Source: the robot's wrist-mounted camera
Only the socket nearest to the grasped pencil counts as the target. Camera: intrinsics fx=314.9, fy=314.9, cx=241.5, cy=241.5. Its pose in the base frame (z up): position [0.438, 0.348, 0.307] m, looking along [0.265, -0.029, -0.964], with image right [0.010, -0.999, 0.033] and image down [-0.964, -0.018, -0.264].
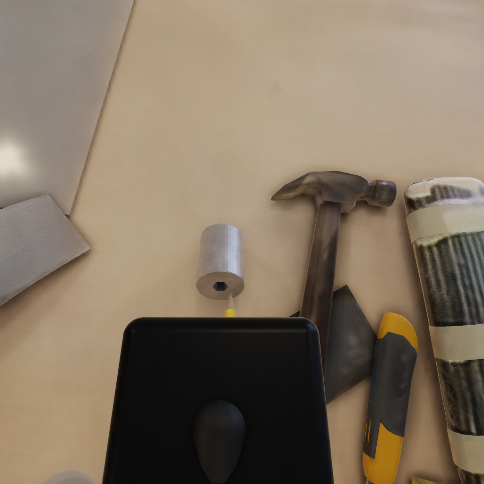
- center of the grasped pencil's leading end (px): [230, 291]
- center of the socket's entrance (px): [220, 286]
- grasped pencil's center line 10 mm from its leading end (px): [230, 303]
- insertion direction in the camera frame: [-0.02, -0.71, 0.70]
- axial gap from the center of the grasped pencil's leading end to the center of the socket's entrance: 8 mm
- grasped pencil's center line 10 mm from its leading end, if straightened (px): [230, 302]
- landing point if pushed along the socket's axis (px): [230, 283]
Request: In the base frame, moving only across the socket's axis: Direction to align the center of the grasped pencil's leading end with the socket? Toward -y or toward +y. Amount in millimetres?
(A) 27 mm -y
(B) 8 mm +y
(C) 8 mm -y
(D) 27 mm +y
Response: B
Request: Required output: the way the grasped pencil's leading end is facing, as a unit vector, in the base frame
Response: [0.91, 0.01, -0.41]
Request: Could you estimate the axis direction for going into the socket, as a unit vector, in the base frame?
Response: [0.87, 0.02, -0.49]
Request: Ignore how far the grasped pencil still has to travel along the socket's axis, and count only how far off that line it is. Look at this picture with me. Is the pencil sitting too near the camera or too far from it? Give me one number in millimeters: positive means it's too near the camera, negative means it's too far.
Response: +4 mm
